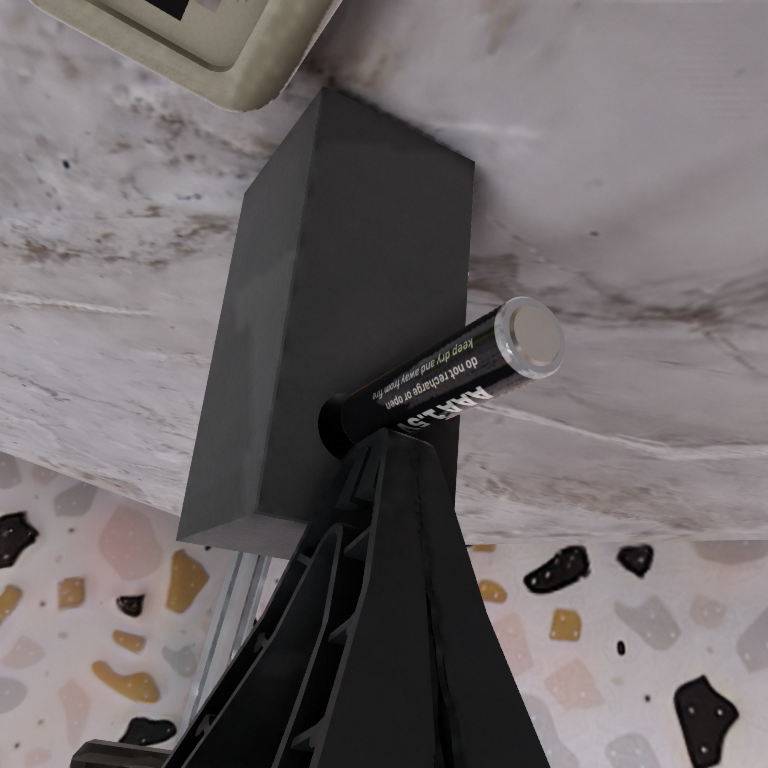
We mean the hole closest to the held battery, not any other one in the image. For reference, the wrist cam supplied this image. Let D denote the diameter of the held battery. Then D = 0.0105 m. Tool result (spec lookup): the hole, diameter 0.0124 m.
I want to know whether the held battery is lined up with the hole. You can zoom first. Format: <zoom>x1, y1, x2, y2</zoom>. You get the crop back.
<zoom>270, 320, 490, 540</zoom>
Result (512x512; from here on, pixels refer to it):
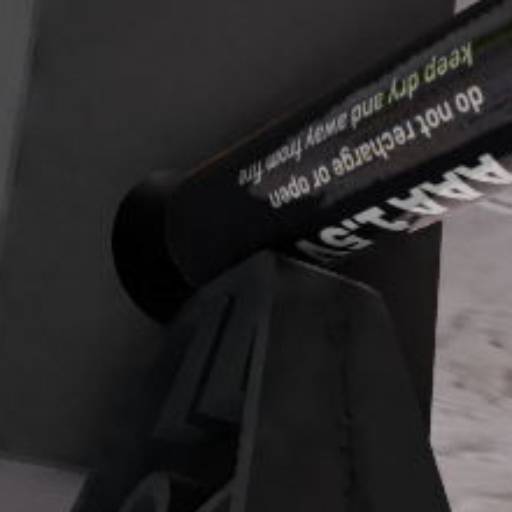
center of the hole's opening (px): [187, 250]
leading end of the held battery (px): [216, 238]
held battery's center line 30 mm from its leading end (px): [456, 116]
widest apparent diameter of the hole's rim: 168 px
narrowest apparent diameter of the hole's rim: 143 px
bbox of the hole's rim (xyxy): [111, 169, 259, 332]
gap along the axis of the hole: 2 mm
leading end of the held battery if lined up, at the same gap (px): [199, 244]
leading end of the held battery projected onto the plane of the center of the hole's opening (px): [204, 244]
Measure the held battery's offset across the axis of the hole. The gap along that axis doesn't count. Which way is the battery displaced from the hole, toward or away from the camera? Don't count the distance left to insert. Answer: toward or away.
away
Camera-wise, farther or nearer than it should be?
Farther
